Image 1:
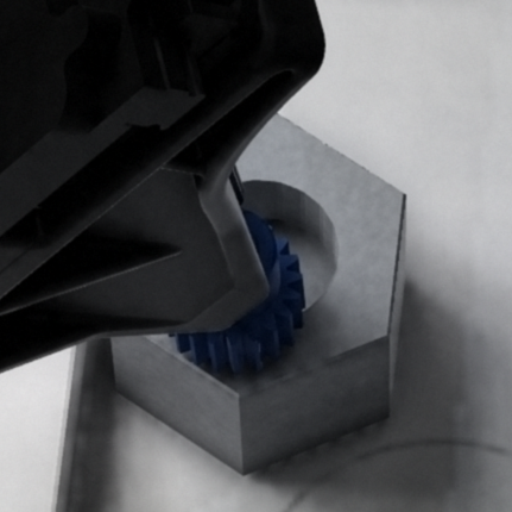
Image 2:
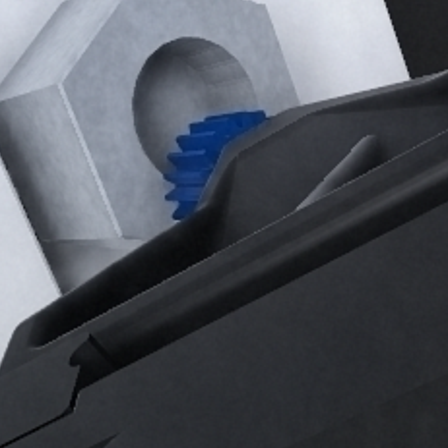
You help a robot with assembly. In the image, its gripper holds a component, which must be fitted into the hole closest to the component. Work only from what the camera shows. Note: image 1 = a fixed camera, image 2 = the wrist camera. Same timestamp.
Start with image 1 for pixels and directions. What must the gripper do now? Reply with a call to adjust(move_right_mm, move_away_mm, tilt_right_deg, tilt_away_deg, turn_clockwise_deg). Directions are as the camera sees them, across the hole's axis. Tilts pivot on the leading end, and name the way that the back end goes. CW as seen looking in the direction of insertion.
adjust(4.1, 11.2, 2, 1, 0)
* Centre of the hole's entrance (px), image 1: (257,251)
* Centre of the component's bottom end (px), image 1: (234,310)
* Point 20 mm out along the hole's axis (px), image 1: (254,191)
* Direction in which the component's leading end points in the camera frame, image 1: [0.11, 0.42, 0.90]
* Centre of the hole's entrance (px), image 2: (199,113)
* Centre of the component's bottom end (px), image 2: (220,182)
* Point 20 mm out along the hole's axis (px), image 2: (274,97)
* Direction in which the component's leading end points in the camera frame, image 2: [-0.62, 0.02, 0.79]
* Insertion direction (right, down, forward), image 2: [-0.63, 0.05, 0.77]
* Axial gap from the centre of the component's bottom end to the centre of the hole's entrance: 2 mm
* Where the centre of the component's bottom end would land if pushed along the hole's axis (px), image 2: (213,182)
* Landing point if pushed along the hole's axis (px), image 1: (235,316)
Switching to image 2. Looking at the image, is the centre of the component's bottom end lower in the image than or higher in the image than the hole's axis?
Lower
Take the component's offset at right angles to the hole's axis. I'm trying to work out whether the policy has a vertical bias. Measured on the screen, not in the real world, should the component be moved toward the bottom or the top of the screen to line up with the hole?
Top
